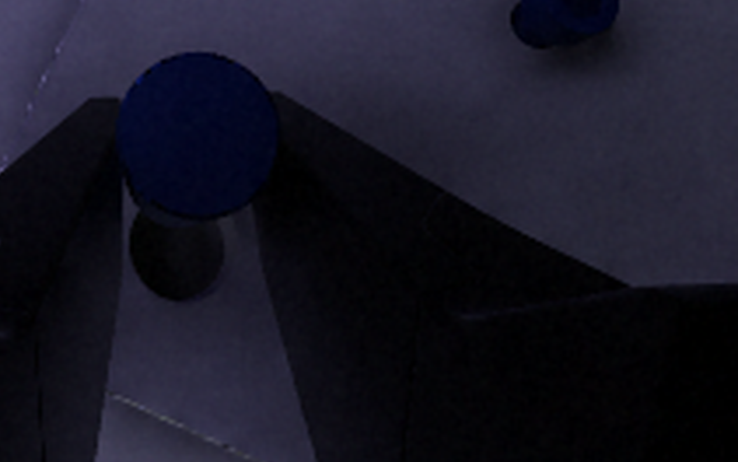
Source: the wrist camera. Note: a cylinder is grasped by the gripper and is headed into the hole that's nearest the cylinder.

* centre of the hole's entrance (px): (184,243)
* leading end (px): (178,172)
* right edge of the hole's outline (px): (238,243)
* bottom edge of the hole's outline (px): (184,302)
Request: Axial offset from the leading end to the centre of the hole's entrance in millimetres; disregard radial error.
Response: Hard to tell from nearly end-on: probably 1 to 16 mm. A side view would settle it.
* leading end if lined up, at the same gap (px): (188,241)
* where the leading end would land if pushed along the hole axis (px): (174,177)
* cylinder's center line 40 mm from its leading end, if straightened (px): (214,125)
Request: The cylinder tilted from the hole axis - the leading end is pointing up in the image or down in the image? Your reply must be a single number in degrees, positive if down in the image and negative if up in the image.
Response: -3
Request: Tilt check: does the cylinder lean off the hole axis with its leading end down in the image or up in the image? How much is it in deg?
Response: up, 3°
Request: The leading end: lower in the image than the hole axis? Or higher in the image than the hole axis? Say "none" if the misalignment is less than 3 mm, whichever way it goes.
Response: higher
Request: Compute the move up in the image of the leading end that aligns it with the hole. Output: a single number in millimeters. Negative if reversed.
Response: -9.9
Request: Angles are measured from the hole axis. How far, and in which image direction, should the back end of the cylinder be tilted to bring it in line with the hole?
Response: 3° to the right
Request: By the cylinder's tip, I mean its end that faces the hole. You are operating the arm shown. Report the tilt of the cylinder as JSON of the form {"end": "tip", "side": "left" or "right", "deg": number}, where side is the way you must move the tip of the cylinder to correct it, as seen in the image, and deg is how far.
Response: {"end": "tip", "side": "left", "deg": 3}
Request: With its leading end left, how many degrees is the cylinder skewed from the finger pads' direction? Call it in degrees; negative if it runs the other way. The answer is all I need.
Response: 0
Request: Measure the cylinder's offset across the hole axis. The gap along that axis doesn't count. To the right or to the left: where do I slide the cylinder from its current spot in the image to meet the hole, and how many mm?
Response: To the right, 1.4 mm
